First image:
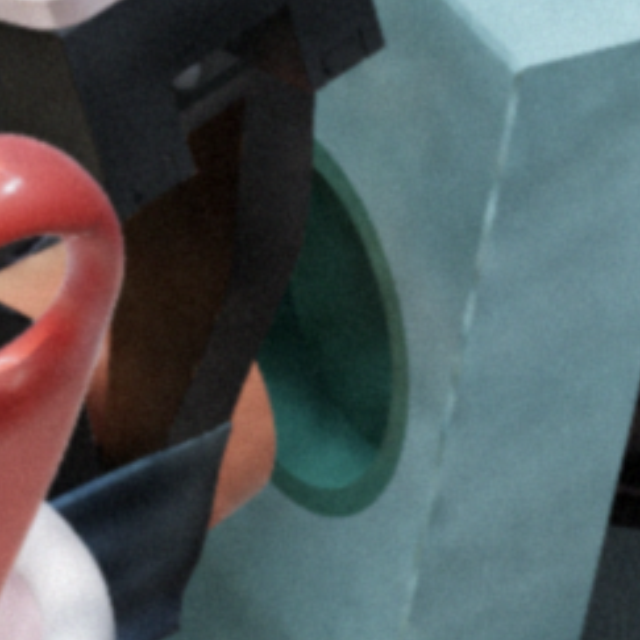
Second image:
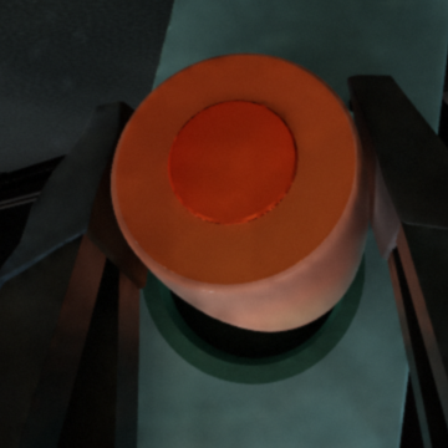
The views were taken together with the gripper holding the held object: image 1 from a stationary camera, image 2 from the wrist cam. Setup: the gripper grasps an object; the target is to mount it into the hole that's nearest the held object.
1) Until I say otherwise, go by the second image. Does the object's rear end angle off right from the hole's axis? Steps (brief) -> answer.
Leading end at (271, 234)
30 mm back along its center line: (244, 183)
If it were straight, that would be at (266, 223)
The difference has a component of 22.1 px left
At about 6.49 px/mm, that's 22.1 / 6.49 = 3.4 mm
Its rear end leans asin(3.4 / 30) = 7° that way, so its leading end points right
=> no
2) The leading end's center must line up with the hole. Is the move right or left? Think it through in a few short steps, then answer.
Leading end at (271, 234), hole at (252, 261)
Gap along the axis ≈ 12.7 mm
Pushed straight in, it lands at (272, 238)
Its miss has a component of 20.6 px right
Scale that way ≈ 4.63 px/mm
Offset = 20.6 / 4.63 = 4.4 mm
=> left
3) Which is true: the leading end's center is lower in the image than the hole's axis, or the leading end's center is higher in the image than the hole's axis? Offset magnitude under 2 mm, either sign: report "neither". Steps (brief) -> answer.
Leading end at (271, 234), hole at (252, 261)
Gap along the axis ≈ 12.7 mm
Pushed straight in, it lands at (272, 238)
Its miss has a component of 22.8 px up in the image
Scale that way ≈ 4.78 px/mm
Offset = 22.8 / 4.78 = 4.8 mm
=> higher
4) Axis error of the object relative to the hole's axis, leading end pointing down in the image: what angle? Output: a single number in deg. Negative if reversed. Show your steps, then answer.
Leading end at (271, 234)
30 mm back along its center line: (244, 183)
If it were straight, that would be at (266, 223)
The difference has a component of 40.7 px up in the image
At about 6.56 px/mm, that's 40.7 / 6.56 = 6.2 mm
Its rear end leans asin(6.2 / 30) = 12° that way, so its leading end points down in the image
=> +12
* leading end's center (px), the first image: (179, 359)
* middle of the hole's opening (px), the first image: (294, 315)
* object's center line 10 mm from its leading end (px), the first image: (111, 398)
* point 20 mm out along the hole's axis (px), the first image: (146, 354)
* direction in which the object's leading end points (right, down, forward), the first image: [0.77, -0.45, 0.44]
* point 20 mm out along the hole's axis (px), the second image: (246, 259)
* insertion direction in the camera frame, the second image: [0.05, 0.28, 0.96]
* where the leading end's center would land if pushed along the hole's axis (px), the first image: (272, 335)
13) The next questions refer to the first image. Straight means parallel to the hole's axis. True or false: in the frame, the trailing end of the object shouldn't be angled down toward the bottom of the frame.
True
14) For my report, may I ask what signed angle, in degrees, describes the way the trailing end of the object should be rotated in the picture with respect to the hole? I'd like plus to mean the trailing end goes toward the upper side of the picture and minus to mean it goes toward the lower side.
+14°
